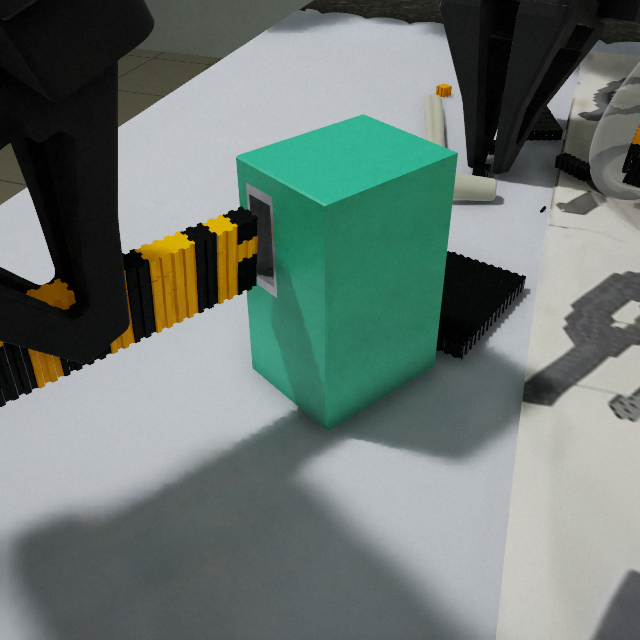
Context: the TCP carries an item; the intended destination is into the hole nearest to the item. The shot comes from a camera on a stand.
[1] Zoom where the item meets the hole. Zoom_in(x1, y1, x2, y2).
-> zoom_in(0, 110, 360, 470)
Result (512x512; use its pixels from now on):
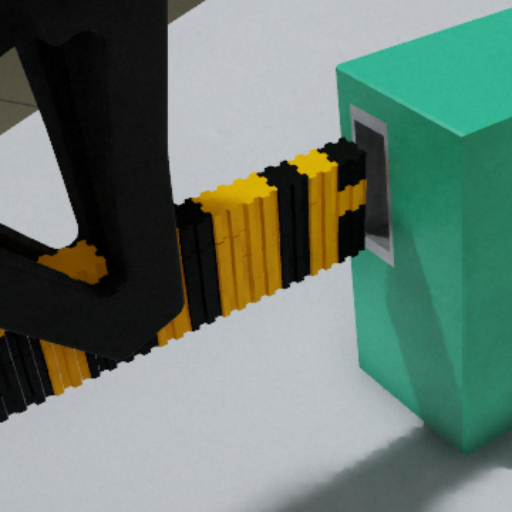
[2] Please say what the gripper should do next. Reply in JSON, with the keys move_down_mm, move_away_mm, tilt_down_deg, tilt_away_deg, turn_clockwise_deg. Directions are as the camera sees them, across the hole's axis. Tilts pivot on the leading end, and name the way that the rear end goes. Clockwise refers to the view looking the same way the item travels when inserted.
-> {"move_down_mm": -0.1, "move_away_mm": 0.1, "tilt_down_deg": -1, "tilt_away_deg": 0, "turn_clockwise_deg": -9}
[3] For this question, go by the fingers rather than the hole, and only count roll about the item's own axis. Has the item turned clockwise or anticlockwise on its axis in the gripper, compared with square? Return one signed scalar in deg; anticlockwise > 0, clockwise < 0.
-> -8
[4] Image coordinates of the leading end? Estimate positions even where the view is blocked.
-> [356, 194]
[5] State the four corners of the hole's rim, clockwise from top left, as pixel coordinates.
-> [354, 118], [384, 136], [390, 253], [362, 233]
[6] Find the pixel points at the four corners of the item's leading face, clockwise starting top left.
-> [346, 135], [368, 153], [366, 249], [345, 231]
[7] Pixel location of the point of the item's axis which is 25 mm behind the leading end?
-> [243, 243]
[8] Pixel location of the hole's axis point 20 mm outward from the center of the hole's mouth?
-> [284, 223]
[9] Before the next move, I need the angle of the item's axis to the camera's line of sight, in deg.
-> 62
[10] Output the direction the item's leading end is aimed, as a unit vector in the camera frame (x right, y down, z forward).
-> [0.76, -0.40, 0.51]
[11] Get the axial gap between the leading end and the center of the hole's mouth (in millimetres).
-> 3.8
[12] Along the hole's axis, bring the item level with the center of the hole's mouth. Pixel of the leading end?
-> [372, 187]
